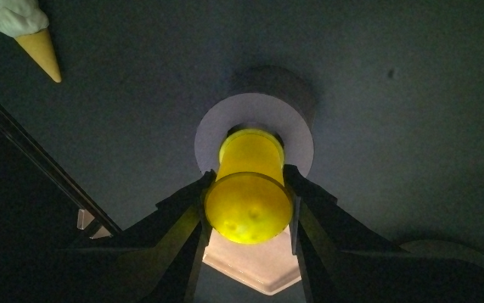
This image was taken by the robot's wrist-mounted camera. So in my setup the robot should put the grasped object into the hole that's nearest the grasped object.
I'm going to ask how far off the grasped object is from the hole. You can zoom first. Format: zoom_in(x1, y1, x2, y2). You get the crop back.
zoom_in(170, 120, 320, 270)
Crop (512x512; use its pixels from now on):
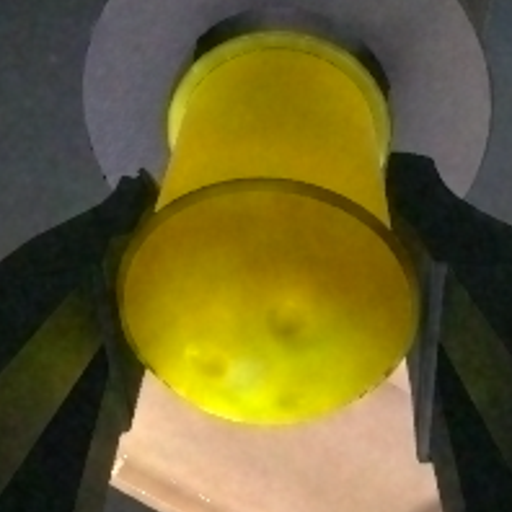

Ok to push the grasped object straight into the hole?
Not yet. Tilt the grasped object's back end 4.7° left and 3.0° closer to the camera, pivoting on its leading end. Then slide it straight in.

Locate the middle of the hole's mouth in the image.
(279, 116)

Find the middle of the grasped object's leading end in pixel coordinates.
(277, 131)

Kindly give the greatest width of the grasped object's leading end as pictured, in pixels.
220

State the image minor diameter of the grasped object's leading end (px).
194

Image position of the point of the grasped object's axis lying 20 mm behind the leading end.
(273, 203)

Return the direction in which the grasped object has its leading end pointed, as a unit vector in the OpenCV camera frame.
[0.07, -0.45, 0.89]

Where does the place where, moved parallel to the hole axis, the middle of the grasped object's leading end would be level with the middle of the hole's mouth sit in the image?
(281, 117)
